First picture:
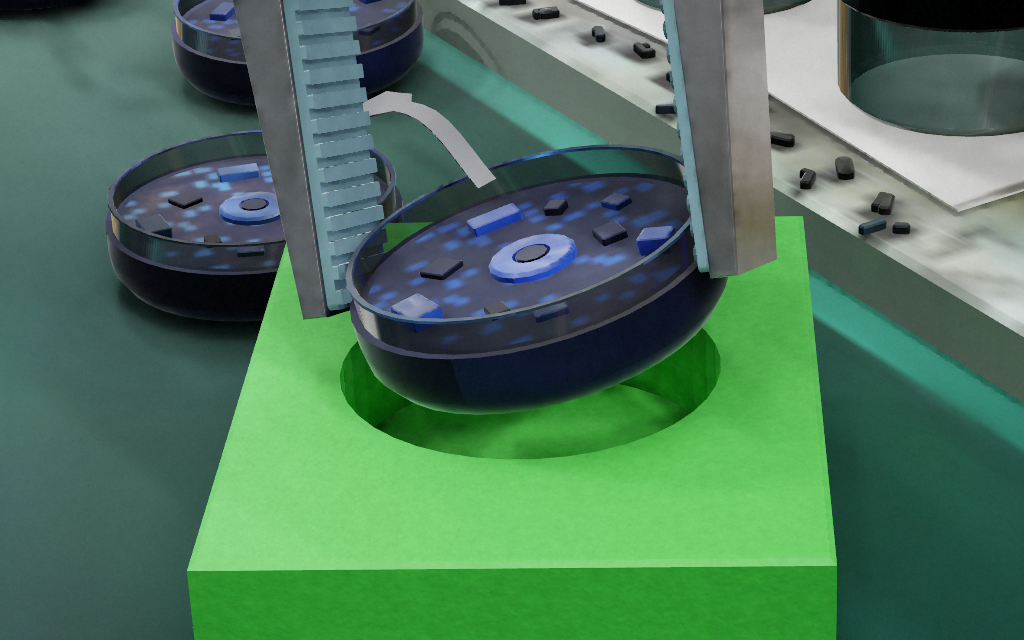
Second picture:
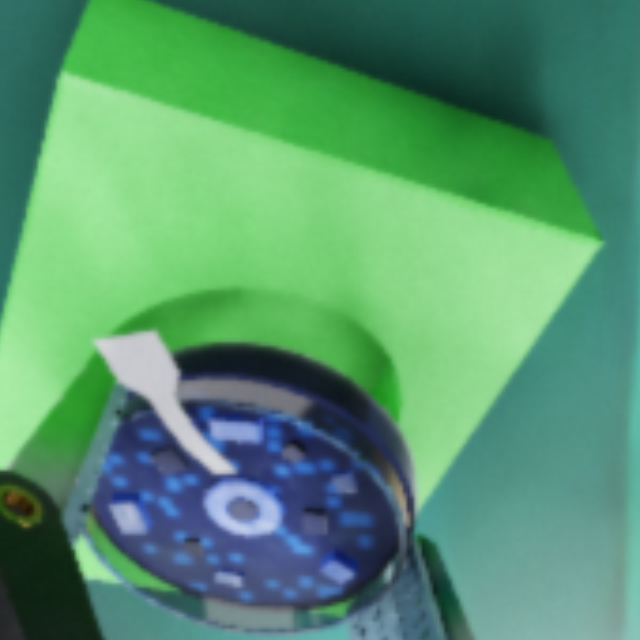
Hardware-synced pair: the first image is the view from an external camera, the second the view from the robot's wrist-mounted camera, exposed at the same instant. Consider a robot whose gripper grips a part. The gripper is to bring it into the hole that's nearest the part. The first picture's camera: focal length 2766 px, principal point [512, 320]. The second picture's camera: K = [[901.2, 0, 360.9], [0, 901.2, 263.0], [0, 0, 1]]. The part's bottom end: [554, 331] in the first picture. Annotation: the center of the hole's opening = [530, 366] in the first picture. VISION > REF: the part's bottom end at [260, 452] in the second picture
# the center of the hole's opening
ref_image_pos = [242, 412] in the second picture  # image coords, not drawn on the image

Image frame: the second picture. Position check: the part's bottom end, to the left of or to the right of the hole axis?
Right

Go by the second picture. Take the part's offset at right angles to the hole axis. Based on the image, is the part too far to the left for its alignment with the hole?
No
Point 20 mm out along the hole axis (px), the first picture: [525, 263]
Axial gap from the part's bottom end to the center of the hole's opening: 7.9 mm

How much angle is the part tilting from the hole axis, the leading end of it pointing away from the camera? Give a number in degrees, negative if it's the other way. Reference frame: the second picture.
3

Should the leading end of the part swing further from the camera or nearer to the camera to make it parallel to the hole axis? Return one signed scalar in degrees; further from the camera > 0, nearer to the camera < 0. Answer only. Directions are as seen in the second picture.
-3
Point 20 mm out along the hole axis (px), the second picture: [241, 488]

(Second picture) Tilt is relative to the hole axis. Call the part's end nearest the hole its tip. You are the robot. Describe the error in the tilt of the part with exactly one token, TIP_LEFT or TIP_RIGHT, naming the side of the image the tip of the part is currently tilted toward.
TIP_RIGHT

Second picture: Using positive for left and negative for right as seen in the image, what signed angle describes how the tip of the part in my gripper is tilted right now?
-12°
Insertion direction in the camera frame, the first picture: [0.04, 0.90, 0.44]
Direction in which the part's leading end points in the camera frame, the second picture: [0.12, -0.54, 0.83]
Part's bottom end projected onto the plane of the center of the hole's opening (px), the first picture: [555, 371]
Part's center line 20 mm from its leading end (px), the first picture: [524, 230]
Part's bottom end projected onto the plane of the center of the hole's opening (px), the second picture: [260, 423]

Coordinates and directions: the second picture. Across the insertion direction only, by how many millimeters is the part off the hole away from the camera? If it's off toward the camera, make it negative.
+3.5 mm

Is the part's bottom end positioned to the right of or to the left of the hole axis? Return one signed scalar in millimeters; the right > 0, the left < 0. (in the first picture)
4.5

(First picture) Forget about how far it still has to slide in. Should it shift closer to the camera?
No
